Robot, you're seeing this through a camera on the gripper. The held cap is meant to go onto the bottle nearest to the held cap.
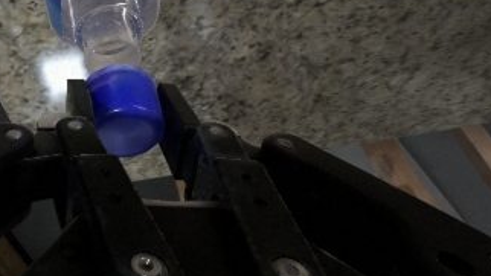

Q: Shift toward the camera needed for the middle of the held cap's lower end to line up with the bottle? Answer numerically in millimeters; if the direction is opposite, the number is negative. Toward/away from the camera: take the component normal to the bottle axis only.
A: 2.4

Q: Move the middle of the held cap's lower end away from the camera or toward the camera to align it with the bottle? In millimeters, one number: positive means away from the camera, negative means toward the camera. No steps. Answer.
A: -2.4

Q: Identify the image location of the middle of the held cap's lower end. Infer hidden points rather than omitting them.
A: x=117, y=91

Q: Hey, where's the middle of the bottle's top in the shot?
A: x=113, y=60

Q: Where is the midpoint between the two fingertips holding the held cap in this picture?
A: x=117, y=101

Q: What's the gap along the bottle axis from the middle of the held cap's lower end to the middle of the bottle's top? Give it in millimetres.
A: 17.0 mm

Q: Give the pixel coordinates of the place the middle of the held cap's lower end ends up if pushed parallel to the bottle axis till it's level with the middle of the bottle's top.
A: x=113, y=64
